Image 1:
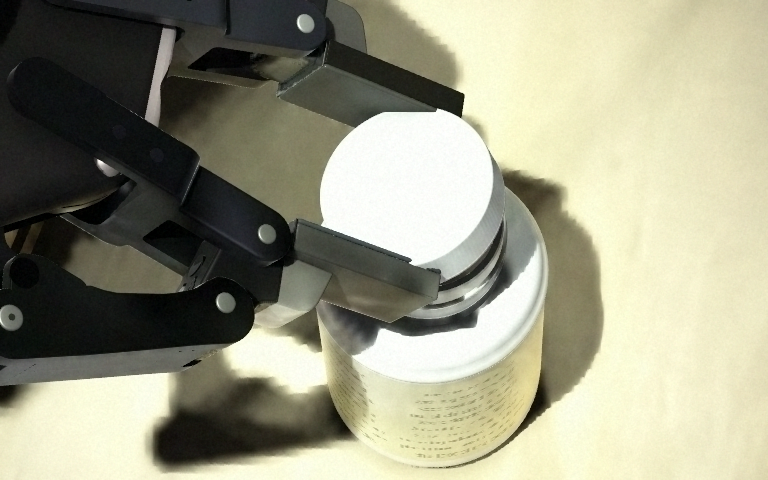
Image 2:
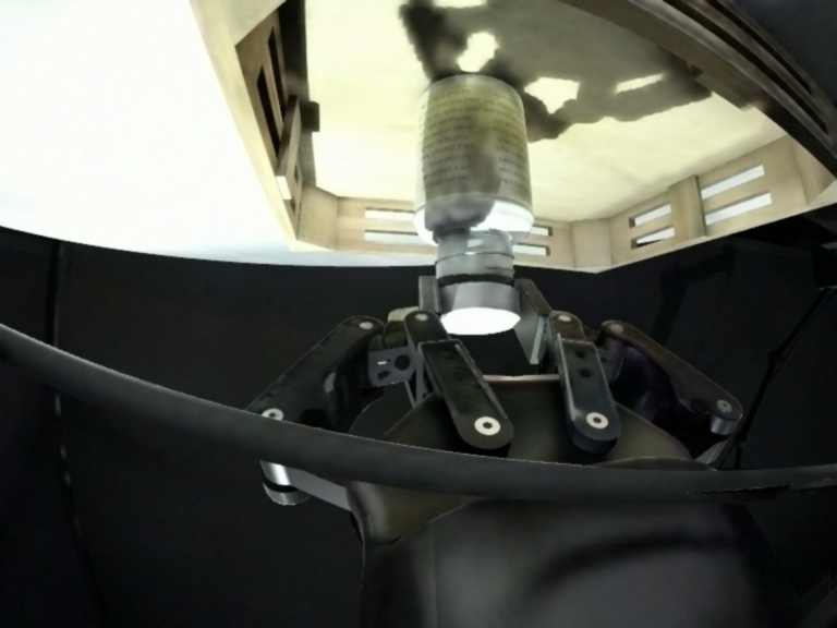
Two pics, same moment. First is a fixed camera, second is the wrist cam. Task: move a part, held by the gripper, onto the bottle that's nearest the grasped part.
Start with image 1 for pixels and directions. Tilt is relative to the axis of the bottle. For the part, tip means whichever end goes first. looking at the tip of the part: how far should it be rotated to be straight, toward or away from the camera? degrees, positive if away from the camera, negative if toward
+2°
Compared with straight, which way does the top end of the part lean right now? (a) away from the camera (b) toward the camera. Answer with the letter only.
a
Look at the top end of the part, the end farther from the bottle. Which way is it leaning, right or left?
Left
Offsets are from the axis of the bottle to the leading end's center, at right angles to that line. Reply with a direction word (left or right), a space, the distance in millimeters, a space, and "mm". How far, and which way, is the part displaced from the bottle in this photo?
left 2 mm
